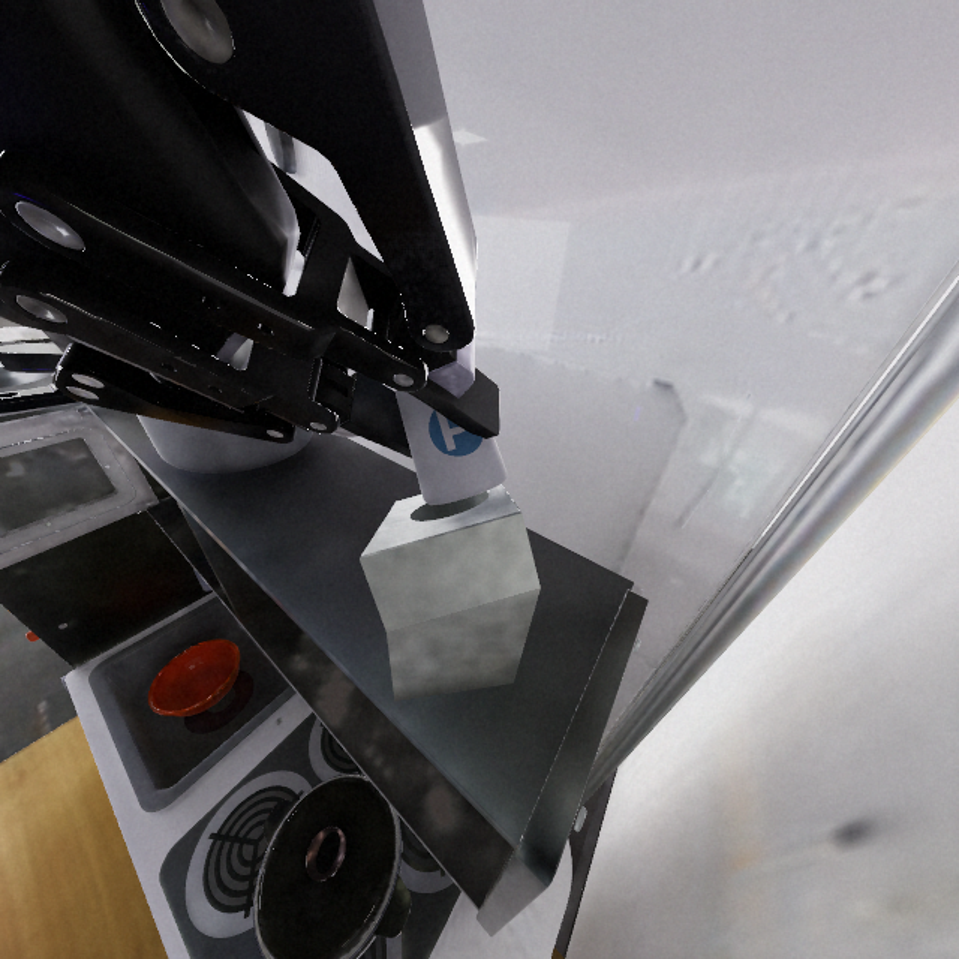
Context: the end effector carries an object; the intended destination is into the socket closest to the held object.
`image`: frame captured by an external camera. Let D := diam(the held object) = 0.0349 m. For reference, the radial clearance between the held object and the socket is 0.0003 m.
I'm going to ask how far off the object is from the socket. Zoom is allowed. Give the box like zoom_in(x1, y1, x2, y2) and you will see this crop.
zoom_in(340, 380, 570, 610)
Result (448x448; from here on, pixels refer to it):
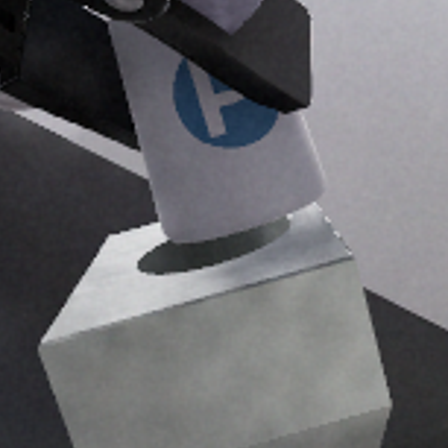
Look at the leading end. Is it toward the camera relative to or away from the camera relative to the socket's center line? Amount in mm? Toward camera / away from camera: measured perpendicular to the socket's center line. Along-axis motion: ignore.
Hard to tell from this view: somewhere between 17.0 mm toward and 6.0 mm toward. I'd look again from closer, or from another side.
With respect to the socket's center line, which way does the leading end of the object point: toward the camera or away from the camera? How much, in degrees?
7° toward
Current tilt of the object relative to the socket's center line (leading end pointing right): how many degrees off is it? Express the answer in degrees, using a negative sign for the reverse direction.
1
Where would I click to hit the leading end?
(249, 219)
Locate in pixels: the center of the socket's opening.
(214, 241)
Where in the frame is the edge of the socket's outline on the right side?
(290, 219)
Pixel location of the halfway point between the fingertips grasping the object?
(227, 89)
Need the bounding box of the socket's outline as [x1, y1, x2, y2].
[136, 214, 290, 274]
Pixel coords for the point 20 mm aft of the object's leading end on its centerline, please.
(219, 125)
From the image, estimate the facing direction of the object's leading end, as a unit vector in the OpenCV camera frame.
[0.30, 0.95, 0.09]
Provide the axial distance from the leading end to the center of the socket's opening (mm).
5.5
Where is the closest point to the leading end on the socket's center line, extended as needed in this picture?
(207, 218)
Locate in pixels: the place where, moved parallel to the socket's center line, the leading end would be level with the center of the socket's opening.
(256, 244)
